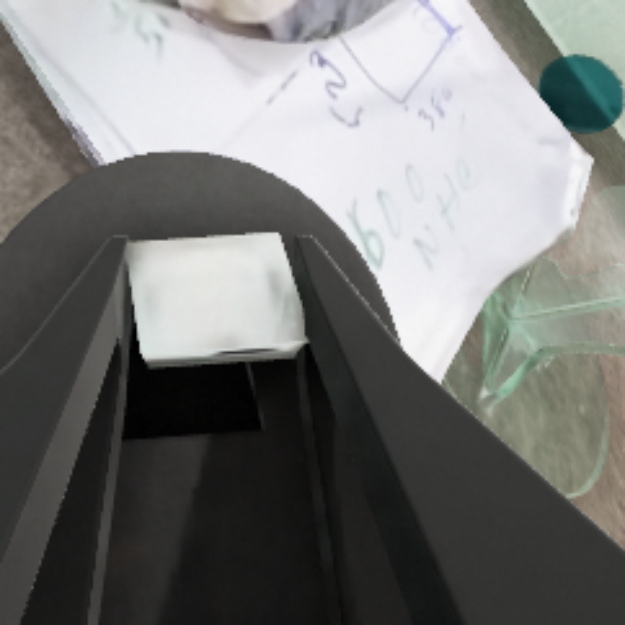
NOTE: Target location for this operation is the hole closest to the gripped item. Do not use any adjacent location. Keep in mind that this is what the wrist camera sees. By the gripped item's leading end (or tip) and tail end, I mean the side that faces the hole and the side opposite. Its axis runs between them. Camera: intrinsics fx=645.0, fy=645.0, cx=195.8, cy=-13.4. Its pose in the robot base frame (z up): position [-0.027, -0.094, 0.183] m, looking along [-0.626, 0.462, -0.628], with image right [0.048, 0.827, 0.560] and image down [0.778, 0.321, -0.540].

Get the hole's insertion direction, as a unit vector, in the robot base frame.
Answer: [-0.05, 0.59, -0.81]

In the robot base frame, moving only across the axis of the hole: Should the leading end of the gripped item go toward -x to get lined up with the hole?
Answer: No

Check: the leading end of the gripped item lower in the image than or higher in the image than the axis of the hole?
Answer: Higher

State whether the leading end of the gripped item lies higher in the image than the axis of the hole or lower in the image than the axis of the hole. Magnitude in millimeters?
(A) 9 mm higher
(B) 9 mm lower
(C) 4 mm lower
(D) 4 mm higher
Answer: A

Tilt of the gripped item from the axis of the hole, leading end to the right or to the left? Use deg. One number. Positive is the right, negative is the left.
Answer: -1.4

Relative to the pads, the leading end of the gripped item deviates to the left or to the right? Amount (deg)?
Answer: 0.4° left
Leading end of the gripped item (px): (213, 311)
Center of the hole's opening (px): (172, 373)
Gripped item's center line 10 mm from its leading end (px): (214, 299)
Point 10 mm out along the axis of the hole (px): (167, 366)
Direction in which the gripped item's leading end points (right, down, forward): [0.01, 0.60, 0.80]

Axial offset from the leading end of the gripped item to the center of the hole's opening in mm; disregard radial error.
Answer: Unclear from nearly end-on: roughly 0 to 10 mm. A side view would help.
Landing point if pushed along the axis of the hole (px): (213, 312)
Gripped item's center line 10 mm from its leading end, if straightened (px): (212, 300)
